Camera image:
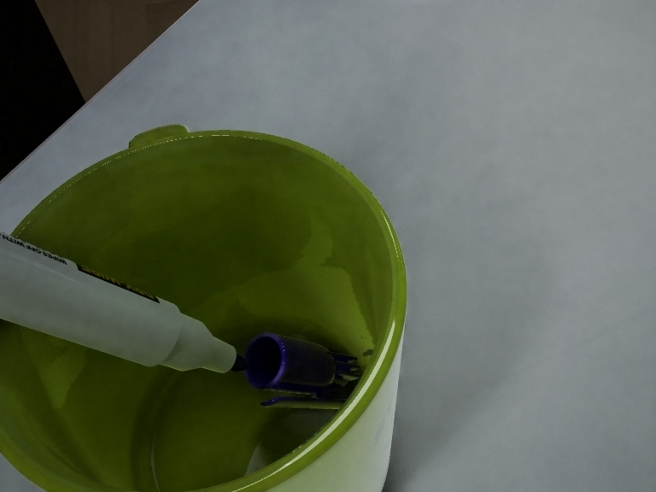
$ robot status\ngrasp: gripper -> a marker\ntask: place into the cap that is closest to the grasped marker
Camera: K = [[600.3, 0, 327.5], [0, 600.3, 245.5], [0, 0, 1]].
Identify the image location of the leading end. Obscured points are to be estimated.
[247, 366]
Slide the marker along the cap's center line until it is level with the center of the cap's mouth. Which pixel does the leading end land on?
[267, 369]
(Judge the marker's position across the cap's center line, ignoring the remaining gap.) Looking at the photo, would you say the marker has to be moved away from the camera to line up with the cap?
Yes
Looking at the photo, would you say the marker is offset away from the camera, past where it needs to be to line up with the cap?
No
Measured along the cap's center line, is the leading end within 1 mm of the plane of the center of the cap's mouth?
No
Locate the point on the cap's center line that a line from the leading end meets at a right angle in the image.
[243, 357]
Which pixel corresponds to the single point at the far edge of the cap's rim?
[245, 357]
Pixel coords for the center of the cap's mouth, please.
[263, 360]
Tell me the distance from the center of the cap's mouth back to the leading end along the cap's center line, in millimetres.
7.9 mm
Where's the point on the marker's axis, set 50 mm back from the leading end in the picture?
[74, 302]
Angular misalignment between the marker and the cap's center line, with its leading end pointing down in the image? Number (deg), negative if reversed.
9
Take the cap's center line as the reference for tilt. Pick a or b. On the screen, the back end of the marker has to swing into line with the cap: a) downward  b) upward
a
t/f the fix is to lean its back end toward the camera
true
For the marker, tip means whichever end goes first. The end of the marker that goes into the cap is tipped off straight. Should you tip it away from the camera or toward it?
away
